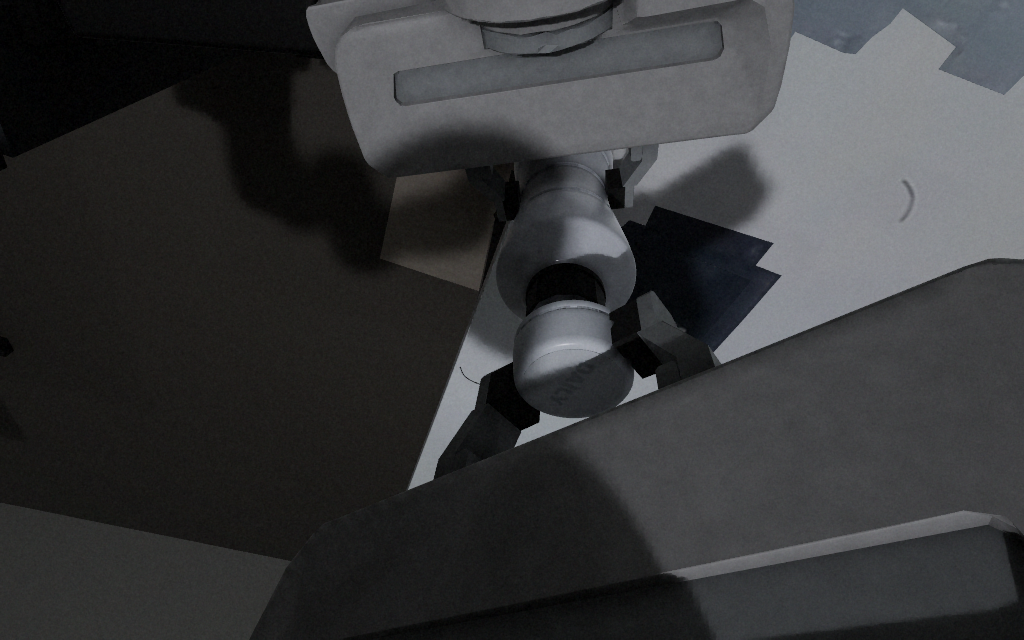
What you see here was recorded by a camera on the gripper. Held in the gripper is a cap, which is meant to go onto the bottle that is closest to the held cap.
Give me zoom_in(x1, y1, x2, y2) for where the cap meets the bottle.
zoom_in(460, 140, 740, 420)
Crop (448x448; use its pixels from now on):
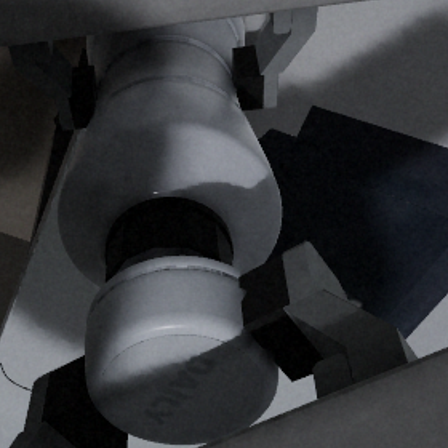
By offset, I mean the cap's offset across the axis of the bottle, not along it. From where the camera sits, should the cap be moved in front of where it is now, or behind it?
behind
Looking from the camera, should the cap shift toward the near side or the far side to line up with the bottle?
Far side
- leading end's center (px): (179, 326)
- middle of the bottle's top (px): (168, 293)
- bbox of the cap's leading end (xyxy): [87, 253, 273, 387]
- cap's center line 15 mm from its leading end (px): (180, 377)
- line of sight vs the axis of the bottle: 41 deg
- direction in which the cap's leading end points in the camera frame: [0.07, -0.66, 0.75]
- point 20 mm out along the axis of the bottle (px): (169, 347)
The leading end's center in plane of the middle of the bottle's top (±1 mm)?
no
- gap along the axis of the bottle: 30.9 mm
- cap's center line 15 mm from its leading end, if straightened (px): (180, 377)
